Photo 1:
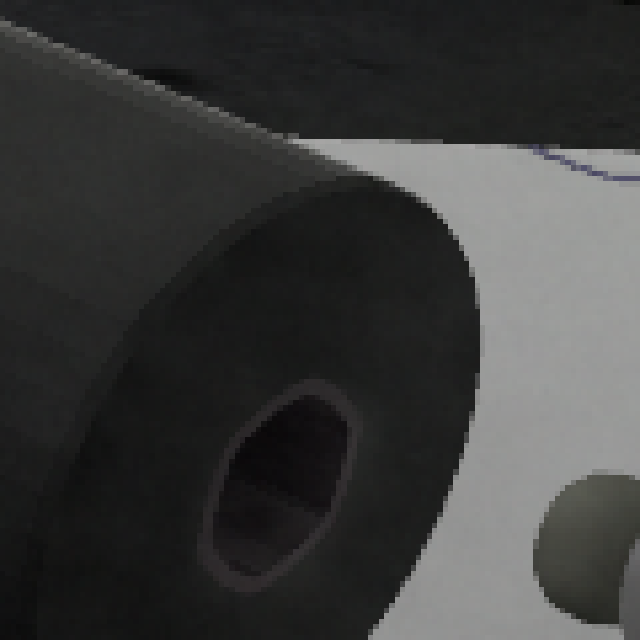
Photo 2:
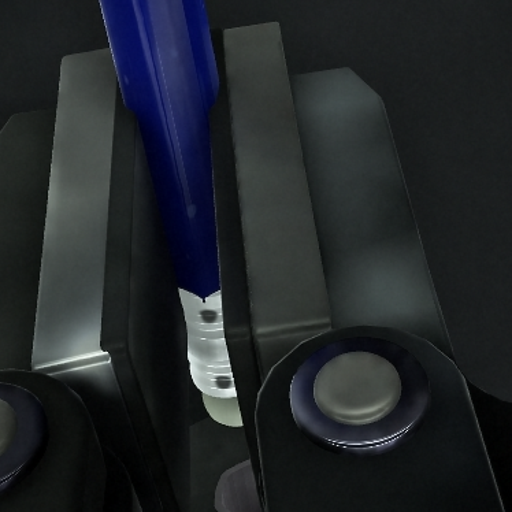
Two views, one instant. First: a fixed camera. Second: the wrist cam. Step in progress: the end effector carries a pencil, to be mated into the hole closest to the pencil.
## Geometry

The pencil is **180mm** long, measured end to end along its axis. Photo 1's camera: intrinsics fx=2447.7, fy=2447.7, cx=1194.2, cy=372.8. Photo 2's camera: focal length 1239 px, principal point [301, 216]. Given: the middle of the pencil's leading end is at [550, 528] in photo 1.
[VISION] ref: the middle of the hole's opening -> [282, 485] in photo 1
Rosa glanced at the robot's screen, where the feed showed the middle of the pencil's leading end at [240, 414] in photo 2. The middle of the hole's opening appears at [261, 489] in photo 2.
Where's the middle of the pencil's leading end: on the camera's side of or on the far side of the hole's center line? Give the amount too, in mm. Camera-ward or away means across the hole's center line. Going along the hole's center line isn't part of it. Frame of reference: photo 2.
3 mm to the camera's side
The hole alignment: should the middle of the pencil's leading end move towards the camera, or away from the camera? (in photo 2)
Away
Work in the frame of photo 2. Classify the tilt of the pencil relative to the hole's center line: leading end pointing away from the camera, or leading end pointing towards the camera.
Away
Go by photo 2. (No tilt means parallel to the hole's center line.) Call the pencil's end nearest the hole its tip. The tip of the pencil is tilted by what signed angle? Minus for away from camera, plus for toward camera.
-5°
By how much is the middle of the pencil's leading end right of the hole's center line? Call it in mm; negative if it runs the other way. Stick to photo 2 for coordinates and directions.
-1
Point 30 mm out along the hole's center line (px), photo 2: [210, 237]
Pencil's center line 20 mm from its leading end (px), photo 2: [204, 243]
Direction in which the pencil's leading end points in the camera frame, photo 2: [0.12, 0.80, 0.59]
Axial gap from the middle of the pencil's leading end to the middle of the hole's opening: 13 mm
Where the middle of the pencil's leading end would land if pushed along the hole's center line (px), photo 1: [296, 414]
